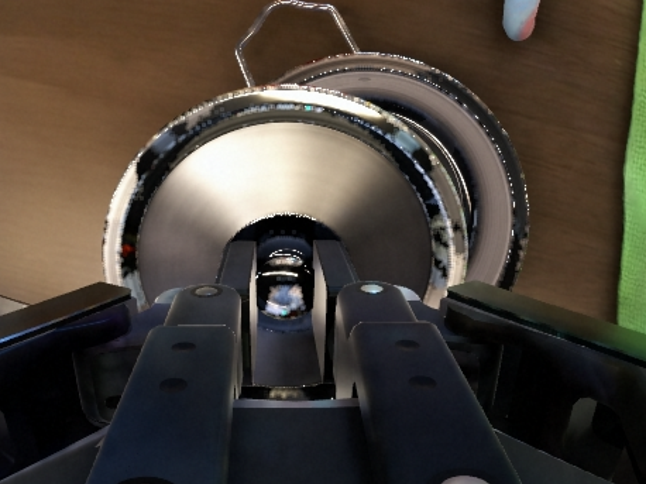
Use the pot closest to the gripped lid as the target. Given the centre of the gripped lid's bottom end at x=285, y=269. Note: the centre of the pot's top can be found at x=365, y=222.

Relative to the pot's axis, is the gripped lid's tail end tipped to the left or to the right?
right

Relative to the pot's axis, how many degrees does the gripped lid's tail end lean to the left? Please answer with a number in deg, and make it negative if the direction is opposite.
-6.5

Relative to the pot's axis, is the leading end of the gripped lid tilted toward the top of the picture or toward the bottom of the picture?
up

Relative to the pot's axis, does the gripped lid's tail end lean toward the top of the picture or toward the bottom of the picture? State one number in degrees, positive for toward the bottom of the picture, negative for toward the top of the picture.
+16.3

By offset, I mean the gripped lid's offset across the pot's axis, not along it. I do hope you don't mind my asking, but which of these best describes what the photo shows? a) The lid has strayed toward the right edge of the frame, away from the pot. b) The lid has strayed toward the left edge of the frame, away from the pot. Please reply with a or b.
b

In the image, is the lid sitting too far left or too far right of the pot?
Left

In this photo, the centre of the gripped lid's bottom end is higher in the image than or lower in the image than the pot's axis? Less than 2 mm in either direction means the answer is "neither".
lower
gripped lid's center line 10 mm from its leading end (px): x=285, y=287
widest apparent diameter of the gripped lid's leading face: 310 px
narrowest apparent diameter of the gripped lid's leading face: 279 px
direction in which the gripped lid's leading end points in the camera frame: [0.01, -0.35, 0.94]
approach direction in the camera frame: [0.13, -0.07, 0.99]

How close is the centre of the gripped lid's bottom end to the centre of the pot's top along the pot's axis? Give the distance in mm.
Can't tell exactly when looking along the axis: about 5 to 21 mm. A look from the side would settle it.
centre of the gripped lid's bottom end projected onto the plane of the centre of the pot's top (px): x=290, y=260
